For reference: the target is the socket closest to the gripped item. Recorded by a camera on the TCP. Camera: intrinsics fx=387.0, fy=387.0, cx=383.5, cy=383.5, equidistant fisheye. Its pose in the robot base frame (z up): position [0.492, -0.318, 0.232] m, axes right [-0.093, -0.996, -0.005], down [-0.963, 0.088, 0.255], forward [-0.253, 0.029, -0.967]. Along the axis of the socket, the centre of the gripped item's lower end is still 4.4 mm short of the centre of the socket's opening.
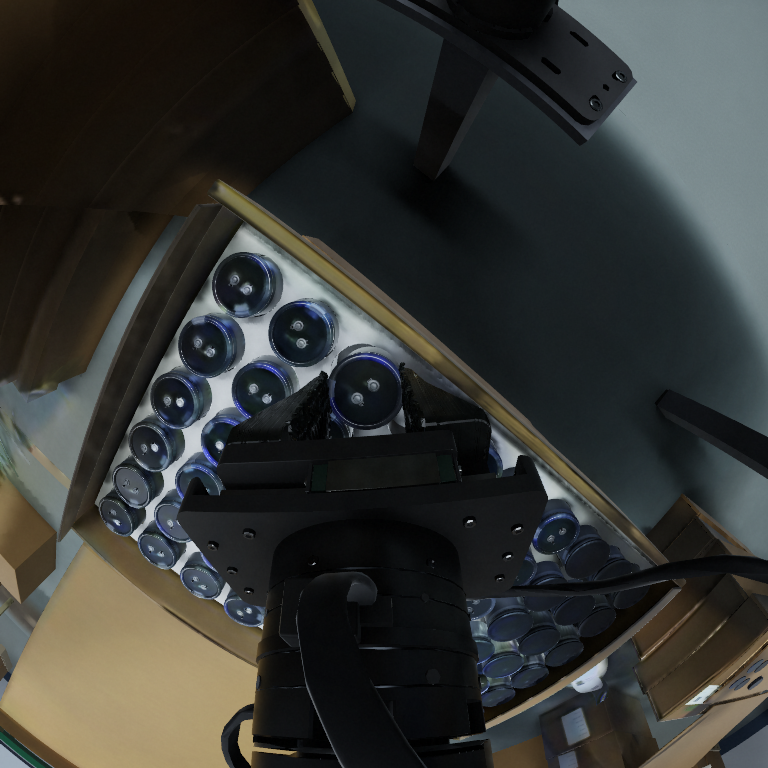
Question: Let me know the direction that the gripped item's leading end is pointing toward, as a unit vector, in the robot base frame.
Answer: [-0.10, 0.01, -0.99]

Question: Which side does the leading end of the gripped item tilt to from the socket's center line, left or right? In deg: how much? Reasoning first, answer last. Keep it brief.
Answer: Leading end at [369, 377]
50 mm back along its center line: [365, 392]
If it were straight, that would be at [365, 402]
The difference has a component of 0.3 px left
At about 2.08 px/mm, that's 0.3 / 2.08 = 0.1 mm
Its tail end leans asin(0.1 / 50) = 0° that way
So: 0 degrees

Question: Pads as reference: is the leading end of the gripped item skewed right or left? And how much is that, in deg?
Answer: 0 degrees

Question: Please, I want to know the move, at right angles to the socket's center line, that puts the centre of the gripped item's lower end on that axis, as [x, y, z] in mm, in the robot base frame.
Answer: [0.9, 5.0, 0.0]

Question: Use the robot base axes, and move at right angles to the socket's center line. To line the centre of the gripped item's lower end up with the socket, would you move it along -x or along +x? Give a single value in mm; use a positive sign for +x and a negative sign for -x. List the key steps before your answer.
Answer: Move right ≈ -5.1 mm, along [-0.09, -1.00, 0.00]
Move down in the image ≈ -0.5 mm, along [-1.00, 0.09, 0.00]
x: -5.1 × -0.09 + -0.5 × -1.0 = 1.0 mm
So: 1.0

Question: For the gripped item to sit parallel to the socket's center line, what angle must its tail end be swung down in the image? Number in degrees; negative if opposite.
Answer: 6

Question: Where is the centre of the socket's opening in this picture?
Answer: [361, 375]

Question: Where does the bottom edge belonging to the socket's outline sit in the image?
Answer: [362, 406]

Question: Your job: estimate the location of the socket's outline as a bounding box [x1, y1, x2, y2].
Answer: [330, 344, 393, 405]

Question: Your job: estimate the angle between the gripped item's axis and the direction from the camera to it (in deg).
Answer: 8 degrees

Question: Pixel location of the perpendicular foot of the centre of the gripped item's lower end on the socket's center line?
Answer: [361, 377]

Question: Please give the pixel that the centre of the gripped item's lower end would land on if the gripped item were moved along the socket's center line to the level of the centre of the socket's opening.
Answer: [370, 376]
